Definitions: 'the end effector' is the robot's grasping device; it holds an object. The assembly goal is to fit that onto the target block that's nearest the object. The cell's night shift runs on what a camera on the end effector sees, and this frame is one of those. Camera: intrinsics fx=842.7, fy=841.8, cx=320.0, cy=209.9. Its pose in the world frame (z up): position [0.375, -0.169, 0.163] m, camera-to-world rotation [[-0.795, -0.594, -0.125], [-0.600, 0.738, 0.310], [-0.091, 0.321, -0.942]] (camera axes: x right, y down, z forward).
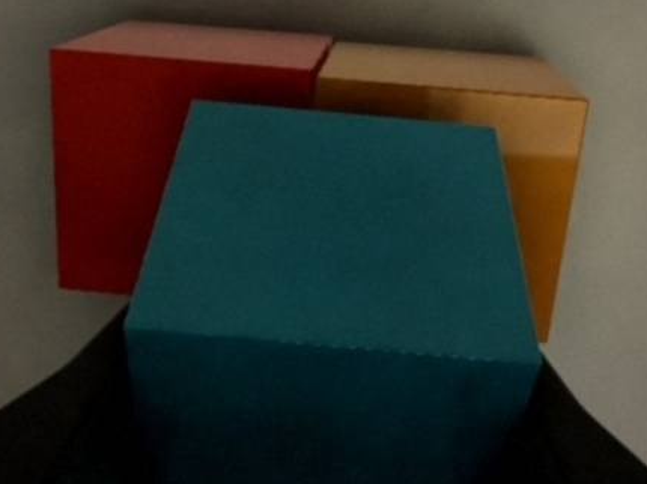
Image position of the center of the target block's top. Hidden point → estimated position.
(436, 216)
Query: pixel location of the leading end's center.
(331, 226)
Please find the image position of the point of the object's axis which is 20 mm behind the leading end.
(325, 329)
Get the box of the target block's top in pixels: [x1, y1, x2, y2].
[298, 74, 592, 346]
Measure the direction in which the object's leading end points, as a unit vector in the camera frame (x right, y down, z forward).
[0.05, -0.64, 0.77]
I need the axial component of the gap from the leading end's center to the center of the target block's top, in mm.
8.4
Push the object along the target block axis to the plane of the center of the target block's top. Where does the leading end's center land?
(335, 208)
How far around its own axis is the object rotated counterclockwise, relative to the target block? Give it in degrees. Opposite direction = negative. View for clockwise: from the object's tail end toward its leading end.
-2
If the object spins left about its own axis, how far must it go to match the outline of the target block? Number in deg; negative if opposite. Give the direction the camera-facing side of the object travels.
2
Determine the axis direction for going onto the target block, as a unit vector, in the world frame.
[0.00, 0.00, -1.00]
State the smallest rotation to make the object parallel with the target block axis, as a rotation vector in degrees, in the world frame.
[15, 14, 0]
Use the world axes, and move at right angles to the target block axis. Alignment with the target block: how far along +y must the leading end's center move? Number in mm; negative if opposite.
-8.7
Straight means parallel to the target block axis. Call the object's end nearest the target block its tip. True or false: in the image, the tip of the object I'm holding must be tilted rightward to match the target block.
True
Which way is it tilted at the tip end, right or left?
left
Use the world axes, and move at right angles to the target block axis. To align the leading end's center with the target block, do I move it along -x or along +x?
-x
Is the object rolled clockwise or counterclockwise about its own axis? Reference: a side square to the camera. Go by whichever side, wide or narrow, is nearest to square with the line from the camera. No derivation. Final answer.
clockwise
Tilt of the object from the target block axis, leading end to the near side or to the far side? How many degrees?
21 degrees to the near side
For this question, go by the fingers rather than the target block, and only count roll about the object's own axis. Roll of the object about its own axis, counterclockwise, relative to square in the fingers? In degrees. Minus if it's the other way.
-2
